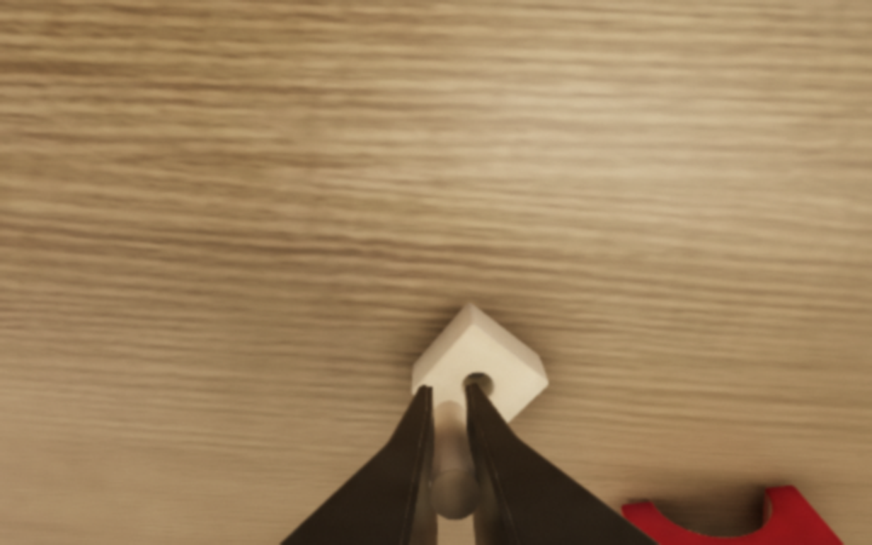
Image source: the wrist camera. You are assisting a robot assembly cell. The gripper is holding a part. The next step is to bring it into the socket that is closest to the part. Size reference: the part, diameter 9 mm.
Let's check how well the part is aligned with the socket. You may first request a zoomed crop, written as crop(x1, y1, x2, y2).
crop(300, 270, 540, 510)
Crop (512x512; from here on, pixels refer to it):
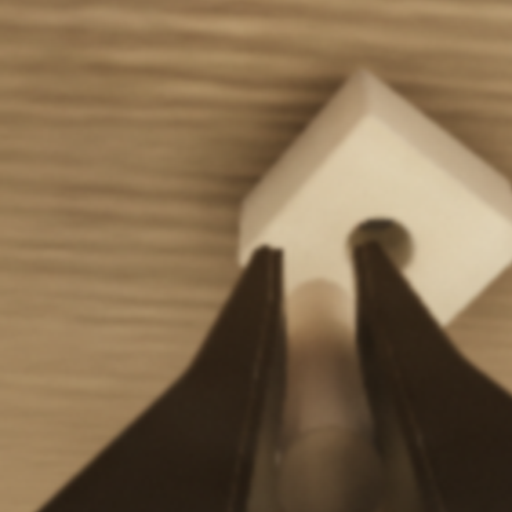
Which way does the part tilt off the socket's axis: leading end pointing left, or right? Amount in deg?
Left, 1°
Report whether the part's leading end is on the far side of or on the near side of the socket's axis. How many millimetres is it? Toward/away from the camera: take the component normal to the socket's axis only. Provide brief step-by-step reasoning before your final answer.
Leading end at (319, 315), socket at (379, 250)
Gap along the axis ≈ 19.9 mm
Pushed straight in, it lands at (315, 229)
Its miss has a component of 25.9 px to the near side
Scale that way ≈ 6.45 px/mm
Offset = 25.9 / 6.45 = 4.0 mm
=> Near side, 4.0 mm
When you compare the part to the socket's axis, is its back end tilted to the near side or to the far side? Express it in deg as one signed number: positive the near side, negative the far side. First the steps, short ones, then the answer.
If it were straight, the part would be seen about 34° from end-on
It's seen about 15° from end-on
Its back end leans 34 - 15 = 19° to the near side, so its leading end points to the far side
=> +19
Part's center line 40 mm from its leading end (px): (327, 440)
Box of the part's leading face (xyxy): [282, 277, 356, 352]
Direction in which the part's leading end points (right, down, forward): [0.01, -0.02, 1.00]
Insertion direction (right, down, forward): [0.00, -0.34, 0.94]
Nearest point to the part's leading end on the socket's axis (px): (391, 337)
